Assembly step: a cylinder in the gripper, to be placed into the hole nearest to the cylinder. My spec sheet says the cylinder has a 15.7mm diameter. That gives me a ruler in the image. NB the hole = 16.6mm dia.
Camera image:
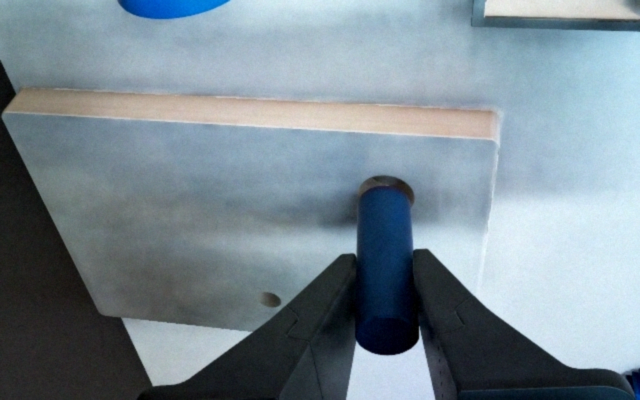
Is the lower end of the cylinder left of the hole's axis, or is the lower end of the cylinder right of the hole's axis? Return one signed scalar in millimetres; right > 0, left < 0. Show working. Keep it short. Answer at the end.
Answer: Leading end at (383, 204), hole at (385, 196)
Gap along the axis ≈ 3.1 mm
Pushed straight in, it lands at (384, 197)
Its miss has a component of 0.7 px left
Scale that way ≈ 3.35 px/mm
Offset = 0.7 / 3.35 = 0.2 mm
Answer: -0.2
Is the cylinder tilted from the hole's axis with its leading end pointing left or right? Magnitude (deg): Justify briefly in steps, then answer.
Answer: Leading end at (383, 204)
30 mm back along its center line: (385, 279)
If it were straight, that would be at (370, 284)
The difference has a component of 13.7 px right
At about 3.77 px/mm, that's 13.7 / 3.77 = 3.6 mm
Its tail end leans asin(3.6 / 30) = 7° that way, so its leading end points left
Answer: Left, 7°
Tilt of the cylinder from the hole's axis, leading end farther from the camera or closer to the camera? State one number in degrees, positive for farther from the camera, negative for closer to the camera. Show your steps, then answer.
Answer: If it were straight, the cylinder would be seen about 46° from end-on
It's seen about 41° from end-on
Its tail end leans 46 - 41 = 5° closer to the camera, so its leading end points farther from the camera
Answer: 5
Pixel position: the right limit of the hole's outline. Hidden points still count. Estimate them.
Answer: (413, 200)
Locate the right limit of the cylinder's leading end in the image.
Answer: (410, 206)
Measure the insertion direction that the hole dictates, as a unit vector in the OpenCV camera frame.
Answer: [0.18, -0.70, 0.69]
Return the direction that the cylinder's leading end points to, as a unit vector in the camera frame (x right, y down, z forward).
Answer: [0.05, -0.65, 0.75]
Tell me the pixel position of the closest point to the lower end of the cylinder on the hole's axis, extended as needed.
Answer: (384, 203)
